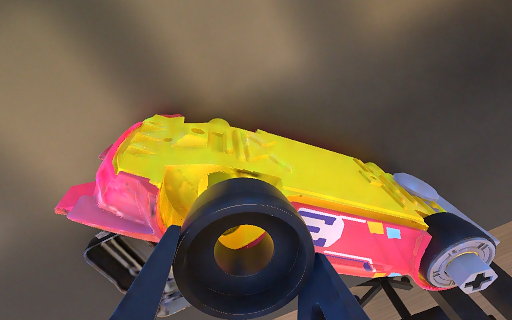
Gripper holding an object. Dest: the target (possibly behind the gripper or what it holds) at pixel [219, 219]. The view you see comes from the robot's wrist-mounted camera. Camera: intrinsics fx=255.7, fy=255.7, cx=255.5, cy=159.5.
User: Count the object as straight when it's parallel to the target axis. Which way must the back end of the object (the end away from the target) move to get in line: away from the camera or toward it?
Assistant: Away from the camera

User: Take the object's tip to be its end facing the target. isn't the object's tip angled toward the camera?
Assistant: no

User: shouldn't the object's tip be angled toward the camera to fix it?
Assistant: yes

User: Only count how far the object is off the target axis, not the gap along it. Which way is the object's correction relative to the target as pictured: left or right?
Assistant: Left

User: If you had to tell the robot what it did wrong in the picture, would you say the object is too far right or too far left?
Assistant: I'd say it's too far right.

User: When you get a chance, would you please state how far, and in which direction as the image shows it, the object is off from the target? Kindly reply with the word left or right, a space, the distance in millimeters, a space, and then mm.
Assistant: right 8.6 mm
